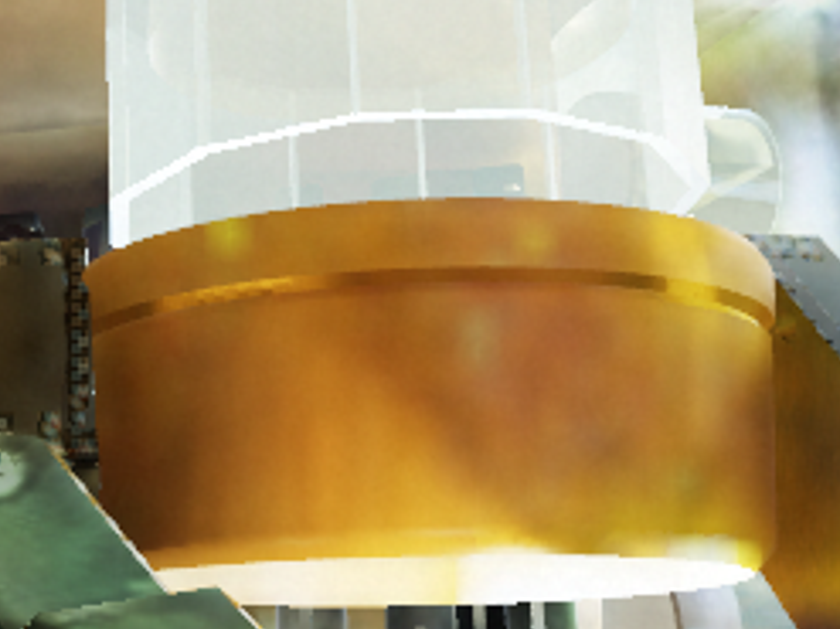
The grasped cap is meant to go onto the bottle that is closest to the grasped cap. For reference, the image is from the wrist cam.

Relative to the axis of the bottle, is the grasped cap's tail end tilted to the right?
no
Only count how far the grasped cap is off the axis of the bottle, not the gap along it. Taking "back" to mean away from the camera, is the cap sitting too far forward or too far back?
too far forward
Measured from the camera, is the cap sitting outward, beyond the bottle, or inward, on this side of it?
Inward
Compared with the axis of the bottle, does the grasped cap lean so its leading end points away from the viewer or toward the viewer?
toward
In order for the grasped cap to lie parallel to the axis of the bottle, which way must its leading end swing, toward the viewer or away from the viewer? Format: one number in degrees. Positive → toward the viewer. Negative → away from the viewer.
-3
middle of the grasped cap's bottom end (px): (407, 285)
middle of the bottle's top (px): (397, 219)
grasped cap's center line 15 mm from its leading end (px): (412, 472)
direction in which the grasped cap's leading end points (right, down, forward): [0.01, -0.98, 0.19]
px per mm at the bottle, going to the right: 12.5
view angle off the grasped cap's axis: 77 degrees
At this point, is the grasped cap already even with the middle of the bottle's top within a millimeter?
no
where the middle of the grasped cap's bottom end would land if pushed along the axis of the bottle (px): (401, 206)
